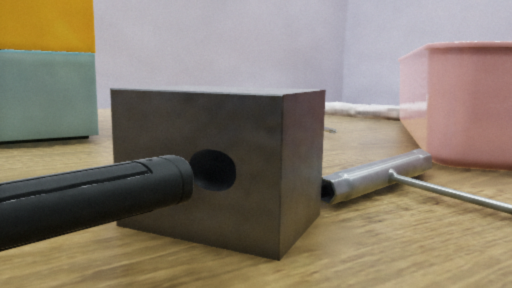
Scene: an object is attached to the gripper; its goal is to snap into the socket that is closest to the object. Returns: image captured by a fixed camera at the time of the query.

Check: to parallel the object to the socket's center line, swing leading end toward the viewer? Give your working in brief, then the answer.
If it were straight, the object would be seen about 38° from end-on
It's seen about 51° from end-on
Its back end leans 51 - 38 = 13° away from the viewer, so its leading end points toward the viewer
So: No

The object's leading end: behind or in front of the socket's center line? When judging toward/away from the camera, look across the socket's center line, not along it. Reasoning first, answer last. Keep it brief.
Leading end at (179, 178), socket at (211, 170)
Gap along the axis ≈ 19.8 mm
Pushed straight in, it lands at (211, 165)
Its miss has a component of 1.6 px toward the viewer
Scale that way ≈ 2.39 px/mm
Offset = 1.6 / 2.39 = 0.7 mm
So: In front

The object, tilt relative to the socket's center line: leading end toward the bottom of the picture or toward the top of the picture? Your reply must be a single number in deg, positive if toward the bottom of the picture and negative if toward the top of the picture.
+7
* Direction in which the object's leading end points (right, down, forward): [0.63, -0.10, 0.77]
